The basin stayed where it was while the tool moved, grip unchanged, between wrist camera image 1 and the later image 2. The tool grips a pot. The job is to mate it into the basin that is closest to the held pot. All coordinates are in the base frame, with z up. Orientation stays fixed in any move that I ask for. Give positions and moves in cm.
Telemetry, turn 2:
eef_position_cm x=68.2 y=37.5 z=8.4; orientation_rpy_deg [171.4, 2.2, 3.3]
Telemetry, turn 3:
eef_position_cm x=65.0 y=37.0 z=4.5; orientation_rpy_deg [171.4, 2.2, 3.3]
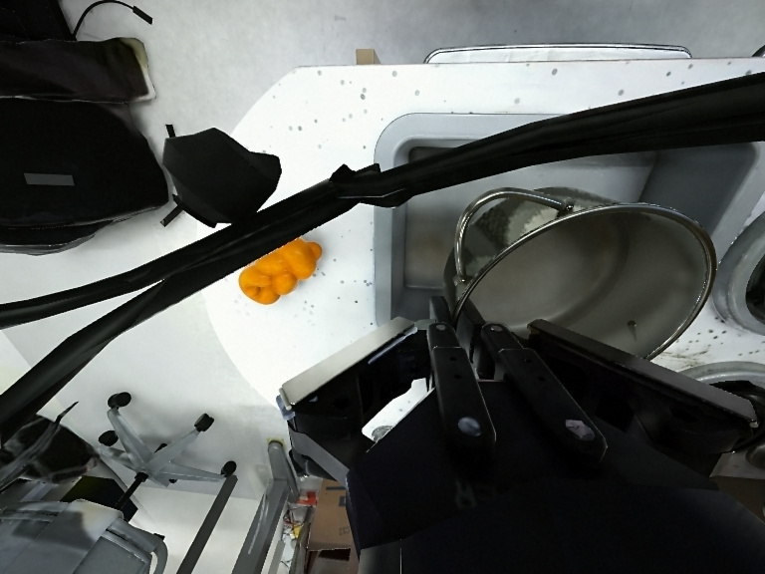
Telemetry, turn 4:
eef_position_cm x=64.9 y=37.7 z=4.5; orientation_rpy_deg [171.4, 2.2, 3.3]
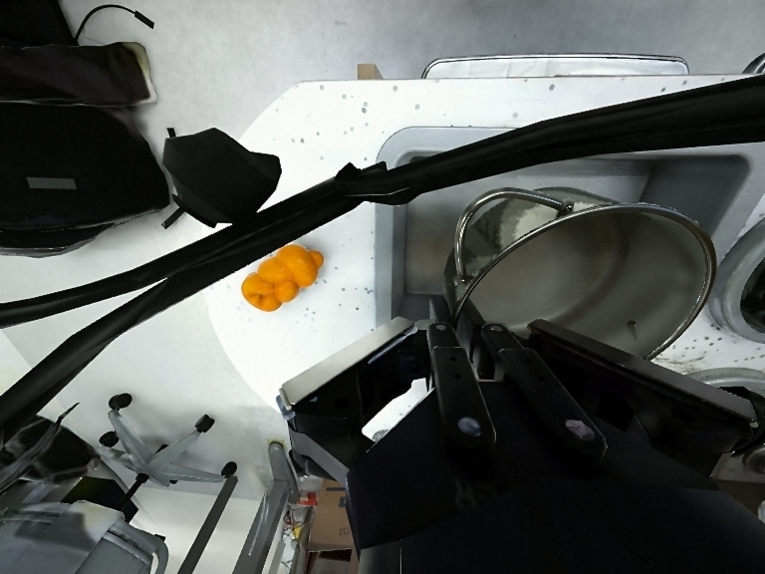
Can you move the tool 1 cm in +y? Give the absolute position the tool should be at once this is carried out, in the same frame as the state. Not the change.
x=64.9 y=38.7 z=4.5
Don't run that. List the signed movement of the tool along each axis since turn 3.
x=-0.1 y=0.7 z=0.0
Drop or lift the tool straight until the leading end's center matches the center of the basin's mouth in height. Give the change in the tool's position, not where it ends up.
x=0.0 y=0.0 z=-1.9
